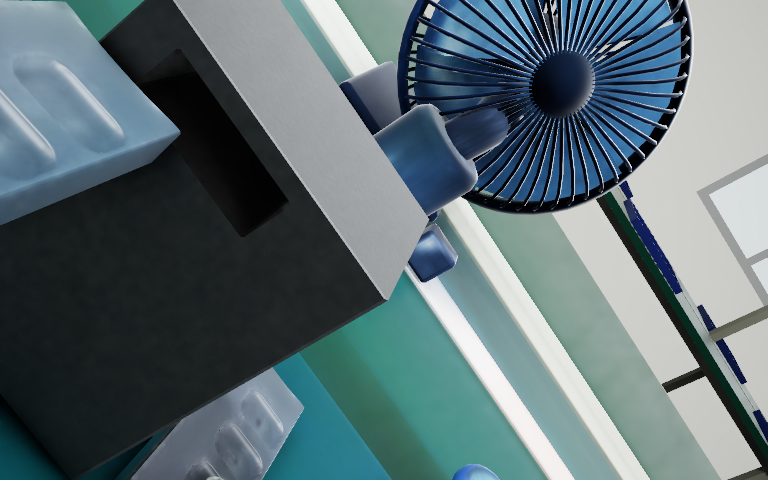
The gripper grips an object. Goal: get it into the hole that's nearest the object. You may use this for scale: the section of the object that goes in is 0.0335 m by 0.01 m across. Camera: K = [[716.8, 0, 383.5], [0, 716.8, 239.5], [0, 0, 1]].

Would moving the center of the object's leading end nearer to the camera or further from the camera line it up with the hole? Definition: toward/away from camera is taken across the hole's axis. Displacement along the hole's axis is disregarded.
Nearer

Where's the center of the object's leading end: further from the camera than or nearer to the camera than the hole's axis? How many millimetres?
16 mm further
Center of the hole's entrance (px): (211, 146)
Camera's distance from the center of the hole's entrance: 14.8 cm

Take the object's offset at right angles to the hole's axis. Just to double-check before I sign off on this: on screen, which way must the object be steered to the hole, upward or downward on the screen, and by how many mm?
Downward, 17 mm

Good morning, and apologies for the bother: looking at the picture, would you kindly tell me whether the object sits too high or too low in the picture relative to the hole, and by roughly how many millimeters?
Too high, by 17 mm
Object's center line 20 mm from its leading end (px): (47, 94)

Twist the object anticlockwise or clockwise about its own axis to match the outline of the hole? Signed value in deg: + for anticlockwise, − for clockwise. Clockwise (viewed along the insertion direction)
-6

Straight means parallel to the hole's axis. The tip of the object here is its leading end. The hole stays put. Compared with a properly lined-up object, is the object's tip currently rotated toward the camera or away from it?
The tip is rotated 2° away from the camera.
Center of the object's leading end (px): (109, 83)
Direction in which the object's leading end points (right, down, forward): [0.17, -0.30, 0.94]
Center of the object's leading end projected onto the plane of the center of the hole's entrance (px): (111, 83)
